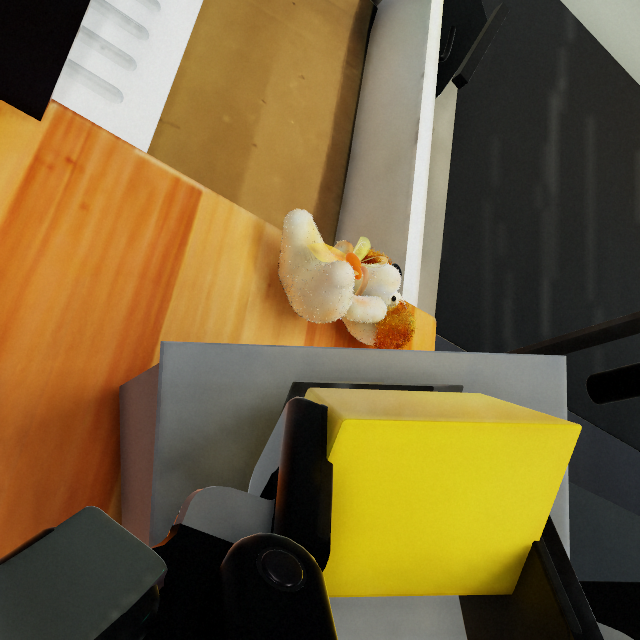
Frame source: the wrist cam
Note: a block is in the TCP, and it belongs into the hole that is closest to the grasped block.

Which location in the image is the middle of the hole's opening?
[358, 443]
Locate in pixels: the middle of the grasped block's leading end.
[372, 451]
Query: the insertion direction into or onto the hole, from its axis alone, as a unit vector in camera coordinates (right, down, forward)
[-0.11, 0.11, 0.99]
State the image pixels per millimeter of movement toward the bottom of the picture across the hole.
4.5
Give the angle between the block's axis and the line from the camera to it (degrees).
18°
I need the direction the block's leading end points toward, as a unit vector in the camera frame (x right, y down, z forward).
[-0.15, -0.01, 0.99]
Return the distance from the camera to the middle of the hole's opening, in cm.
14.5 cm
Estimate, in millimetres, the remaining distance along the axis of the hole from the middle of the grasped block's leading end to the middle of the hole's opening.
Can't tell exactly when looking along the axis: about 2 to 17 mm. A look from the side would help.
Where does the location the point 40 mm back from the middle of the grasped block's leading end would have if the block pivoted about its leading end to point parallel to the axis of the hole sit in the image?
[422, 476]
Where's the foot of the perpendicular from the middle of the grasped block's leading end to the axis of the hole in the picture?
[362, 446]
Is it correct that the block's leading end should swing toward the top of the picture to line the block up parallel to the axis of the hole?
No
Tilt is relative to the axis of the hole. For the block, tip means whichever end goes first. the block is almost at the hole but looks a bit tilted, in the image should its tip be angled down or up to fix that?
its tip should be angled down.
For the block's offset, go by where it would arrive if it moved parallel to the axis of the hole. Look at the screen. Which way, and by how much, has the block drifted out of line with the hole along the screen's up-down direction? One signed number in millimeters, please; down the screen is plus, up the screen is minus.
+1.3 mm
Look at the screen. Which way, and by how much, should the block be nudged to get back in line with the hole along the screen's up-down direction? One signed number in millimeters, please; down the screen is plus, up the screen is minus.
-1.3 mm
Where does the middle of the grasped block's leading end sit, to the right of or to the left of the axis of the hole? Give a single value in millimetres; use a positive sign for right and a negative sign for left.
2.2
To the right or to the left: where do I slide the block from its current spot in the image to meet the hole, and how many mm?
To the left, 2.2 mm
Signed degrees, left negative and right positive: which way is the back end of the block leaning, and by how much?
+3°
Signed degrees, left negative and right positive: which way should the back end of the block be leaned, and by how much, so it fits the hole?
-3°
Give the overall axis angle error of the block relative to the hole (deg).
8°
